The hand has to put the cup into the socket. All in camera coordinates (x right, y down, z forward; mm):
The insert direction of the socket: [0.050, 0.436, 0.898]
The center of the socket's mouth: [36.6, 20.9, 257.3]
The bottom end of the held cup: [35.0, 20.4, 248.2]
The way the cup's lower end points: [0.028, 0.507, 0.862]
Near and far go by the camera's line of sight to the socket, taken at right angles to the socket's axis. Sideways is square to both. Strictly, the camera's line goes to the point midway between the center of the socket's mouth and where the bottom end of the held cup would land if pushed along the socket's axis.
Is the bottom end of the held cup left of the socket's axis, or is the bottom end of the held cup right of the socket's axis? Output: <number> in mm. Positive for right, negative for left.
-0.3
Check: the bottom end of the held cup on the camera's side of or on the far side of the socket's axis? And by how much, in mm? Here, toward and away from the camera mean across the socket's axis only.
3.7 mm to the camera's side
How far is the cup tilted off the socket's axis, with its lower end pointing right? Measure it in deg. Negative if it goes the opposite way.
0
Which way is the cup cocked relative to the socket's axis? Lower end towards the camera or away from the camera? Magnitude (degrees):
5° towards
